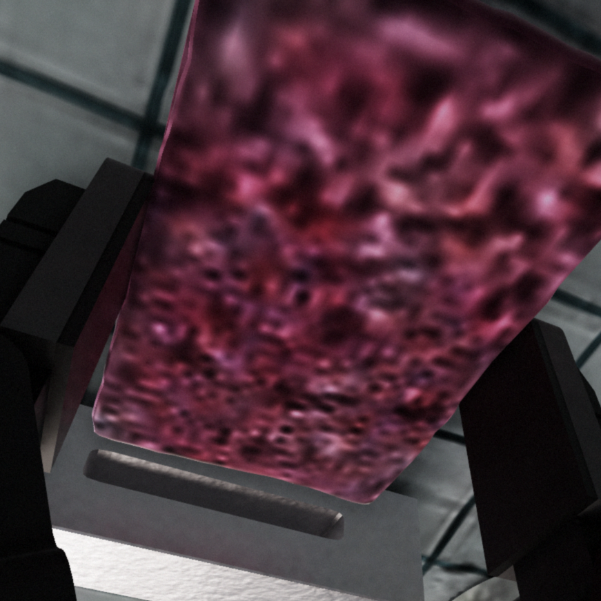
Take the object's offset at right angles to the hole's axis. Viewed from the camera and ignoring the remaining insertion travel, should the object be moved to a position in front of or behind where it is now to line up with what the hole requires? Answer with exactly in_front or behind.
behind
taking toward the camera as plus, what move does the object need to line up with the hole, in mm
-6.6 mm
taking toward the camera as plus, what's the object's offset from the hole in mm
+6.6 mm
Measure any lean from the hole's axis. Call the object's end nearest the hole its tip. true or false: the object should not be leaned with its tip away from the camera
false
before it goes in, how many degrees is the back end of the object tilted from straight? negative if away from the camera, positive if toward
-2°
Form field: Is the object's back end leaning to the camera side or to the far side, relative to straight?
The back end leans 2° to the far side.
